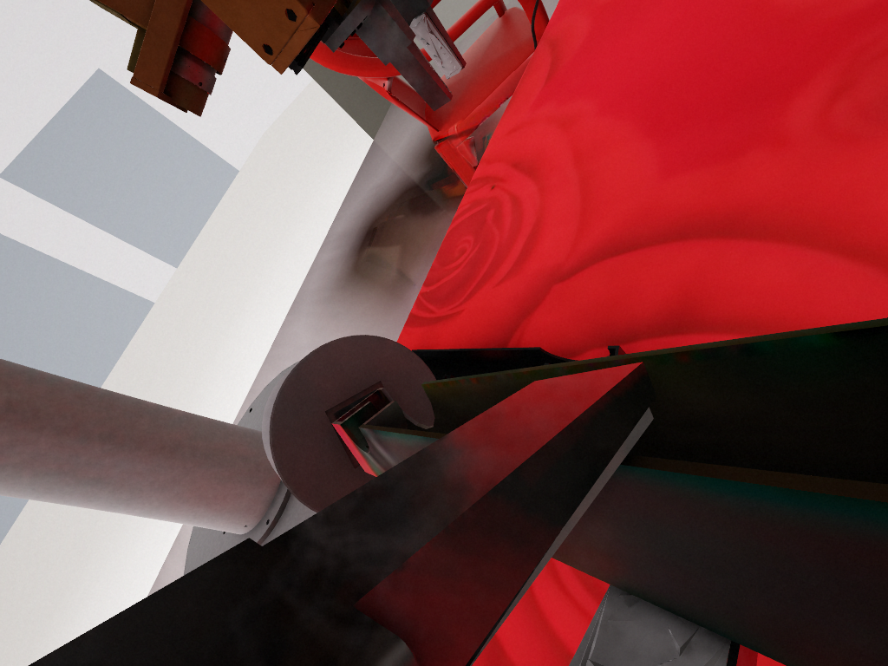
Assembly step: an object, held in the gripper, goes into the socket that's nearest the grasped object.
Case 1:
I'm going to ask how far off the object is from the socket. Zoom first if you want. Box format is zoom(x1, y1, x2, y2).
zoom(210, 330, 460, 580)
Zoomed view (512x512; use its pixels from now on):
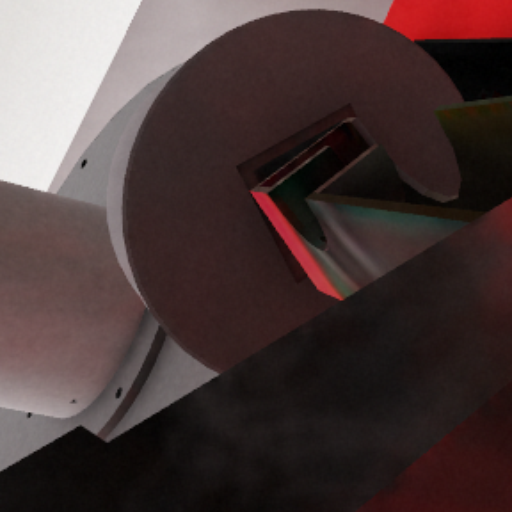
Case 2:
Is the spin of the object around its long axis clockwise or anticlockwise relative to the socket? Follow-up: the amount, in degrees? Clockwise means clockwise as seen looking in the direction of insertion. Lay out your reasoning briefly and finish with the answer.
Across its leading end, its midline runs from x=284, y=240 to x=378, y=165
Matched to the socket, that would run from x=280, y=234 to x=382, y=171
So it's rolled about 7° anticlockwise
So: anticlockwise, 7°
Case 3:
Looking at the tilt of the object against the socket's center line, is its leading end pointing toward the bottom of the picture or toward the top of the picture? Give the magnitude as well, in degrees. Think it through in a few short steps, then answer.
Leading end at x=333, y=201
50 mm back along its center line: x=444, y=216
If it were straight, that would be at x=439, y=213
The difference has a component of 3.3 px toward the bottom of the picture
At about 7.1 px/mm, that's 3.3 / 7.1 = 0.5 mm
Its rear end leans asin(0.5 / 50) = 1° that way, so its leading end points toward the top of the picture
So: up, 1°
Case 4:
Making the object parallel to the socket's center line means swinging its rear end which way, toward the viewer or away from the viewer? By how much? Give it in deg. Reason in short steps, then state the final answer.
If it were straight, the object would be seen about 18° from end-on
It's seen about 19° from end-on
Its rear end leans 19 - 18 = 1° away from the viewer, so its leading end points toward the viewer
So: toward, 1°
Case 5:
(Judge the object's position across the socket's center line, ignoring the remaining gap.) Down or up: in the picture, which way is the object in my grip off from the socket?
down
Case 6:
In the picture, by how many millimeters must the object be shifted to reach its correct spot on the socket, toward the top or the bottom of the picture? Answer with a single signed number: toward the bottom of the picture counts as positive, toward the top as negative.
-2.2 mm
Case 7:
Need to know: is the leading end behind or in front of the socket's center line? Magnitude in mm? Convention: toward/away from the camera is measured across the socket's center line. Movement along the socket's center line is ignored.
in front, 7.0 mm
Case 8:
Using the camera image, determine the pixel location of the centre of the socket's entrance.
x=324, y=190
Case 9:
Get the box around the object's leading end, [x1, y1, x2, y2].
[249, 118, 409, 289]
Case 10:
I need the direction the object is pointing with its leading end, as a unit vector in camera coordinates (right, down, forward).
[-0.49, 0.17, 0.86]
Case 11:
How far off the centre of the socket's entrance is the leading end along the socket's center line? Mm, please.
29.3 mm
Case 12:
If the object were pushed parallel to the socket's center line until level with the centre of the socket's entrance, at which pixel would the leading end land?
x=294, y=197
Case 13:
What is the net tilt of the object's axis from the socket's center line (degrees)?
1°
